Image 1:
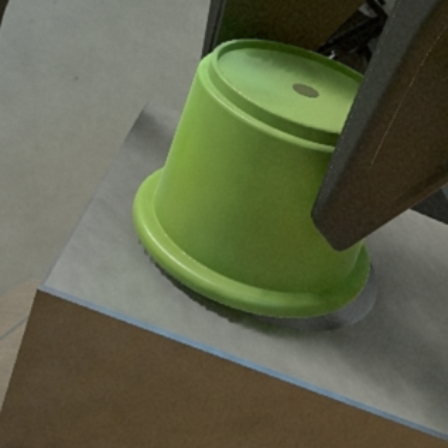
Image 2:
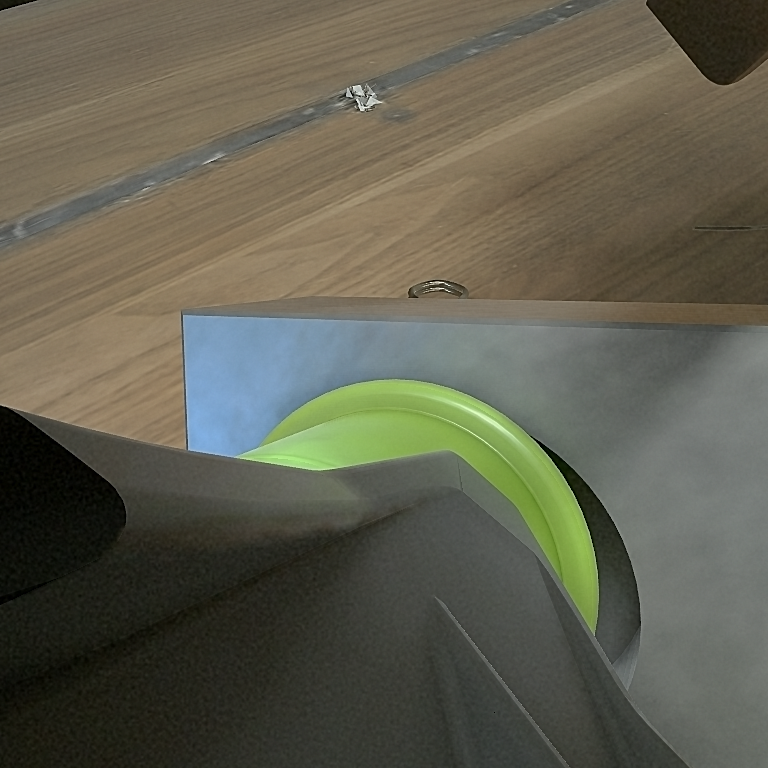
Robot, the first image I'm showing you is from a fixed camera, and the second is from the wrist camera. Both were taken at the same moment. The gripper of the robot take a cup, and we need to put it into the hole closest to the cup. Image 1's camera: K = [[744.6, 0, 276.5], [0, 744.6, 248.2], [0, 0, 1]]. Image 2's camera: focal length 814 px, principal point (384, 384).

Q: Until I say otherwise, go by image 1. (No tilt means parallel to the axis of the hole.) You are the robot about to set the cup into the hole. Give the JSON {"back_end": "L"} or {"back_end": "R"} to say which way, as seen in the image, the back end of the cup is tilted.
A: {"back_end": "L"}
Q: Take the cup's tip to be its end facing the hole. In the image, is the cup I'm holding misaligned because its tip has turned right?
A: Yes
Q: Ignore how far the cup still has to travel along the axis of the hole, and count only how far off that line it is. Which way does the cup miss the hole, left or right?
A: left
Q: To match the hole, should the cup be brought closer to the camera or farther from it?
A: Farther
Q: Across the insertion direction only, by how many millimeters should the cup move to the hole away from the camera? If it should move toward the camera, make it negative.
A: +4.4 mm
